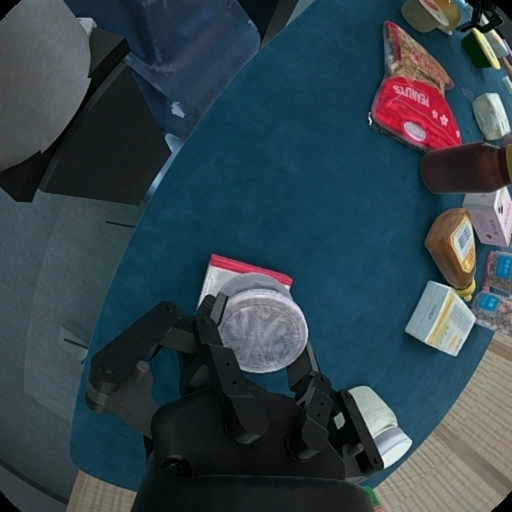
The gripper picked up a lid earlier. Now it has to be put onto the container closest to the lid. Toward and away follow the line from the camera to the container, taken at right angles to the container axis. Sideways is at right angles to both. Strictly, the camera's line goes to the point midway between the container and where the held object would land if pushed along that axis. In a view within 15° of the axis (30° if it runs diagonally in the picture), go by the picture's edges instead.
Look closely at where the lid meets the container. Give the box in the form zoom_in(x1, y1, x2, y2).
zoom_in(170, 250, 340, 420)
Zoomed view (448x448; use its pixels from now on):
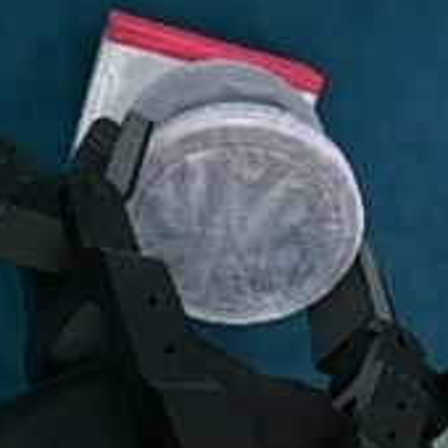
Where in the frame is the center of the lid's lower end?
(237, 212)
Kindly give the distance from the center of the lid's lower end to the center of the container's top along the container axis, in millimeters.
9 mm
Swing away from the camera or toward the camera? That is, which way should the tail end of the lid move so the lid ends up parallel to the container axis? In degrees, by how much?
0 degrees
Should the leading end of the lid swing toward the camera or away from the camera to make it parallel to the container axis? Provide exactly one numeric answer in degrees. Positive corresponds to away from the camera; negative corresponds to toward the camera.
0
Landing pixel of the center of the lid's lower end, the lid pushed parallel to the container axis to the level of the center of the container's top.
(230, 197)
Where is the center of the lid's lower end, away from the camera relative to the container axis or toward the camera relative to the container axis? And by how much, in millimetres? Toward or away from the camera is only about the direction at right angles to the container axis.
away, 4 mm
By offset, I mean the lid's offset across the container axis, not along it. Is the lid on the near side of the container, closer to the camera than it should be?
No
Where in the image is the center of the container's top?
(229, 184)
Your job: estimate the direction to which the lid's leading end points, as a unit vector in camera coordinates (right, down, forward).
[0.02, -0.26, 0.97]
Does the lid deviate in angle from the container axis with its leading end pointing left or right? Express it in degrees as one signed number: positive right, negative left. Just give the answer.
14
